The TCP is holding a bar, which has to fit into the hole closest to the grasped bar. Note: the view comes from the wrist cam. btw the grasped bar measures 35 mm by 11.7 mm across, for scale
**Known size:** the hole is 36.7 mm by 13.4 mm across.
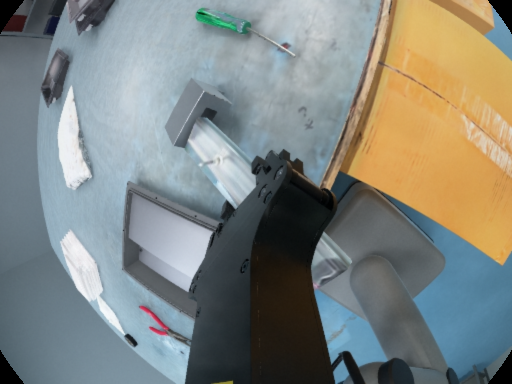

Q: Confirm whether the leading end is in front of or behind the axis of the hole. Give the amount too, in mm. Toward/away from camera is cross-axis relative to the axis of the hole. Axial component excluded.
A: 1.0 mm behind
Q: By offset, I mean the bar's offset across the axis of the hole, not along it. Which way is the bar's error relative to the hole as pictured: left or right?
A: Left
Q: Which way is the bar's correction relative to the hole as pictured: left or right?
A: Right
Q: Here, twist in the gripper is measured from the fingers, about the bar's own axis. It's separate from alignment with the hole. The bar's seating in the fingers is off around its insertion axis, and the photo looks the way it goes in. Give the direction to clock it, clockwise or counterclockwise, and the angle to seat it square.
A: clockwise, 6°
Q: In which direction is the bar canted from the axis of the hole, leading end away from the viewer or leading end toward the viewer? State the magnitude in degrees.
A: 5° toward
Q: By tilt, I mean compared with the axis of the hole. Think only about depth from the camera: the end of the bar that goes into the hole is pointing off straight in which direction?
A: Toward the camera
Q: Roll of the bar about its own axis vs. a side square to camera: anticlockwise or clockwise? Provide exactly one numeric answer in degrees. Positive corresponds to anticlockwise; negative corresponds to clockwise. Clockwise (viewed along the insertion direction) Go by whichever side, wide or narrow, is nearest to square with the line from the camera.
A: 31
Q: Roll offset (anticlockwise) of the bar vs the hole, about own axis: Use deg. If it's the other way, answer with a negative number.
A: 6
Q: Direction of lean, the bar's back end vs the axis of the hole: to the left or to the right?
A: right
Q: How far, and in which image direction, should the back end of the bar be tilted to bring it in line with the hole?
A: 7° to the left
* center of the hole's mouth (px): x=202, y=125
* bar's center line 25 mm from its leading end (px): x=208, y=148
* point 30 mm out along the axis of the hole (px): x=214, y=143
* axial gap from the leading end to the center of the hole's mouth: 2.1 mm
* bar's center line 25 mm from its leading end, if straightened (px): x=205, y=148
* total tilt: 8°
